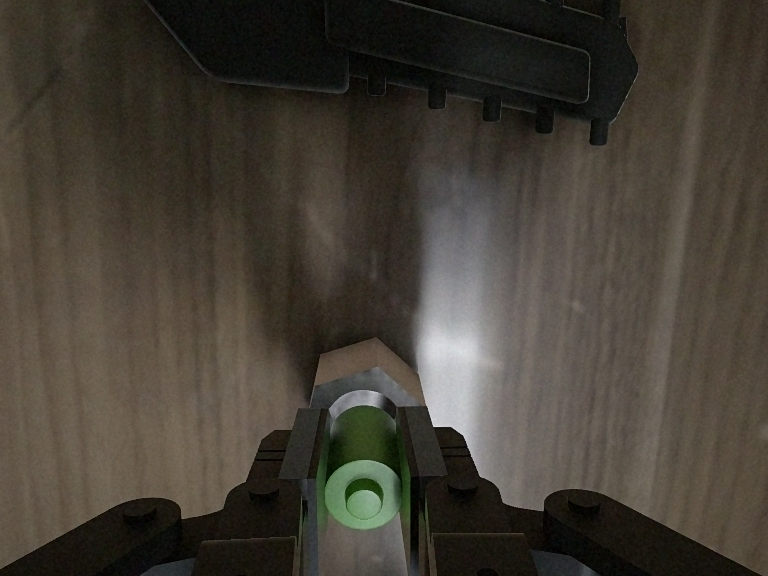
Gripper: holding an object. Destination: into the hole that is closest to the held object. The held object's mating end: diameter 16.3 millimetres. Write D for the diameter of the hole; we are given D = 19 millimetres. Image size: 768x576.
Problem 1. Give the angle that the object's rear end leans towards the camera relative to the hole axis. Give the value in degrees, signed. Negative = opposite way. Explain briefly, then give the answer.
Leading end at x=364, y=435
20 mm back along its center line: x=364, y=482
If it were straight, that would be at x=364, y=475
The difference has a component of 7.6 px farther from the camera
At about 4.44 px/mm, that's 7.6 / 4.44 = 1.7 mm
Its rear end leans asin(1.7 / 20) = 5° that way, so its leading end points closer to the camera
Answer: -5
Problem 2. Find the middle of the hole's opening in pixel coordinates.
x=363, y=427
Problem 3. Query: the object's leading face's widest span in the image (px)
68 px
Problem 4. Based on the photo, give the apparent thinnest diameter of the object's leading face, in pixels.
61 px
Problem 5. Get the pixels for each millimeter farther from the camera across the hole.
3.9
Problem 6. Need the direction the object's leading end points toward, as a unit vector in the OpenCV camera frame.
[-0.03, -0.29, 0.96]
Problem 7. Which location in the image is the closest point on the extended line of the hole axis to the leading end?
x=363, y=433
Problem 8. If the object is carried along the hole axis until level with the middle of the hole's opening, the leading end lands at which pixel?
x=364, y=428
